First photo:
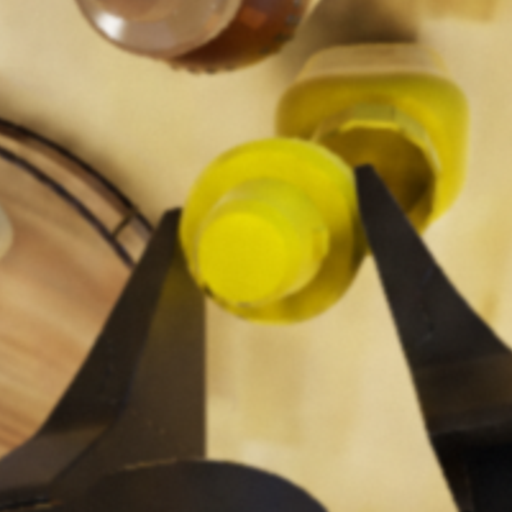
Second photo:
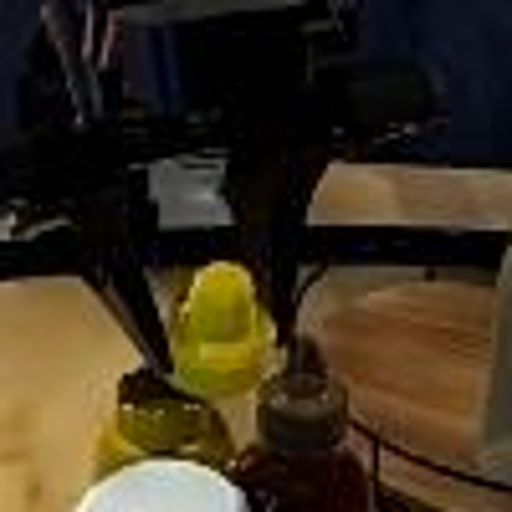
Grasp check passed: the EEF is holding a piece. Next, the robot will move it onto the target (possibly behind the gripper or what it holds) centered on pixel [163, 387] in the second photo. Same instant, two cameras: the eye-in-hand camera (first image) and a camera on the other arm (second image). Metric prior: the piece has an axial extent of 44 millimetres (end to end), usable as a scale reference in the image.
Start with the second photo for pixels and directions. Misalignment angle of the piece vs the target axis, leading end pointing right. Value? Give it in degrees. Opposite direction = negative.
-4
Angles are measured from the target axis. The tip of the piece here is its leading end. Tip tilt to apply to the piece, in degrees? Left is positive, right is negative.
-4°
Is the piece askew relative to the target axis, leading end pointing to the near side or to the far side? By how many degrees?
far side, 15 degrees
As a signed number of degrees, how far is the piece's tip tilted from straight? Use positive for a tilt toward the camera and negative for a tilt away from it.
-15°
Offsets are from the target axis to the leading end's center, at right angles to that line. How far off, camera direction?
8.9 mm too far from the camera.
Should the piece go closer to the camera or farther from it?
Closer
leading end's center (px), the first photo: (284, 224)
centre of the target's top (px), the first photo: (368, 191)
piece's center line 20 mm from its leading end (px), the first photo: (268, 237)
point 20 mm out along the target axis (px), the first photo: (366, 223)
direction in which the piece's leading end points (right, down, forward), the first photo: [0.12, -0.16, 0.98]
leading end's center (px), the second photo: (213, 358)
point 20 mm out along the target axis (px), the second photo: (161, 344)
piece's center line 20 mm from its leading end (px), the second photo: (218, 322)
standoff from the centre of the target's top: 6.7 mm
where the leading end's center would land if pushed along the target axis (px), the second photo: (214, 372)
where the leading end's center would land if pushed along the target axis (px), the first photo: (288, 214)
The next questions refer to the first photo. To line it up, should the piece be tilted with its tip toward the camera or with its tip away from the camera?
Tilt it 15° with its tip toward the camera.
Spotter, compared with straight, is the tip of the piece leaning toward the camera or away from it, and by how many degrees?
Away from the camera, 15°
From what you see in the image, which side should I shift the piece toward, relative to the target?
The right
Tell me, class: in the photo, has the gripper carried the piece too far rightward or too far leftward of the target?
It has carried it too far leftward.
